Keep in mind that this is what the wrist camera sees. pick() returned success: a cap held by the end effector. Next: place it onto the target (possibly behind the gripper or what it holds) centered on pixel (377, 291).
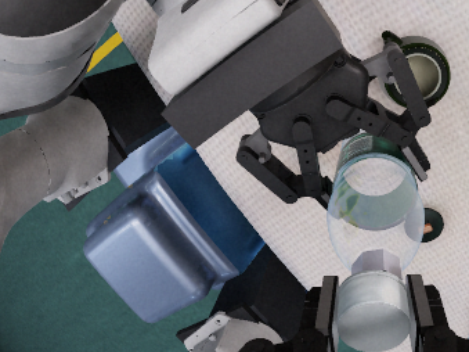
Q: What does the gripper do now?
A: Move the cap 2.6 mm to the right and 1.5 mm further from the camera. Then push it straight on.

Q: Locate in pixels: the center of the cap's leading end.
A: (372, 297)

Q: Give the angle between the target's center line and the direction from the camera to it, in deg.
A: 40

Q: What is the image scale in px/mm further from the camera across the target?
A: 1.5

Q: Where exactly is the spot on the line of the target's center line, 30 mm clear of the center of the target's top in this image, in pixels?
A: (379, 335)

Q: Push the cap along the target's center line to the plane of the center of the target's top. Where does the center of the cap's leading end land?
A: (372, 289)

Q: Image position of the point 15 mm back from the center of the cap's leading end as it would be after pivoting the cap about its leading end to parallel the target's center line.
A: (373, 319)

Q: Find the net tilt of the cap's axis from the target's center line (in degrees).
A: 1
